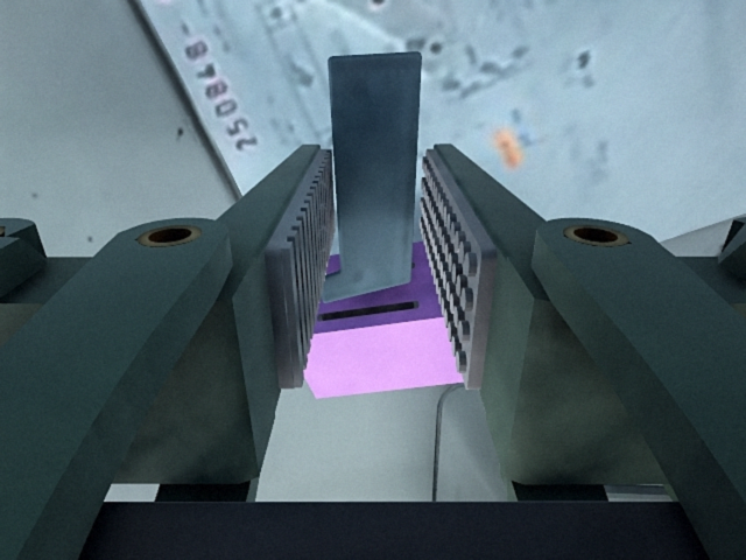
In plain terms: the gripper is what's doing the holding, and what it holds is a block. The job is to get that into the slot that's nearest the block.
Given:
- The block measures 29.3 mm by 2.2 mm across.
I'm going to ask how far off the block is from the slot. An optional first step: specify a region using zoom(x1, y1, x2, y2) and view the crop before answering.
zoom(150, 50, 560, 460)
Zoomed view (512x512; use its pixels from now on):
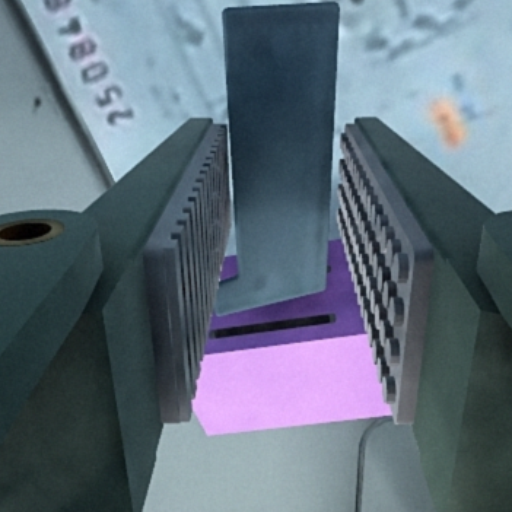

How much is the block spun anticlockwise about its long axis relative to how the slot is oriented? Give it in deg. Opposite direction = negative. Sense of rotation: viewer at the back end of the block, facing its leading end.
+25

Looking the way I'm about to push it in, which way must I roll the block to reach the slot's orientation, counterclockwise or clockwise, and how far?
Clockwise, 25°.

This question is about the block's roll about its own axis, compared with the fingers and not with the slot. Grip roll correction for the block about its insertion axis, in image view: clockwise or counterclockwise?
clockwise

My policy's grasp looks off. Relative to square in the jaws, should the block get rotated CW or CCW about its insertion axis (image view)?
CW

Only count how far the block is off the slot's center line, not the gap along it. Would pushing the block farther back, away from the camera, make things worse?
No

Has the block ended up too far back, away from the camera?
No

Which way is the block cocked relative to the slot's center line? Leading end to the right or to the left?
left

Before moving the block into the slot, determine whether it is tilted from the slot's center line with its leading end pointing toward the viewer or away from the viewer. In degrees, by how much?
toward, 10°

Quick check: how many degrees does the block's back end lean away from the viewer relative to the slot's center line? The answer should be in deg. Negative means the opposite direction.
+10

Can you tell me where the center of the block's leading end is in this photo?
(271, 302)

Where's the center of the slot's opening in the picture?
(271, 326)

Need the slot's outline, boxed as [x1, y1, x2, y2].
[214, 314, 330, 338]

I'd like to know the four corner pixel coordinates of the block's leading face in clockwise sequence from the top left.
(214, 312), (321, 288), (325, 293), (217, 318)

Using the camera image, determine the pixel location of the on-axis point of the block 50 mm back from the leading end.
(278, 89)

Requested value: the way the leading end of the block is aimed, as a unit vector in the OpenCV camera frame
[-0.03, 0.84, 0.55]

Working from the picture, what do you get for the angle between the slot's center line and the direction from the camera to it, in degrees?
41°

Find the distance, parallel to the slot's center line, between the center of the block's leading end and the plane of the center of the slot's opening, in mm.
11 mm

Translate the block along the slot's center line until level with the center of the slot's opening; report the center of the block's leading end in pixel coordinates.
(280, 330)
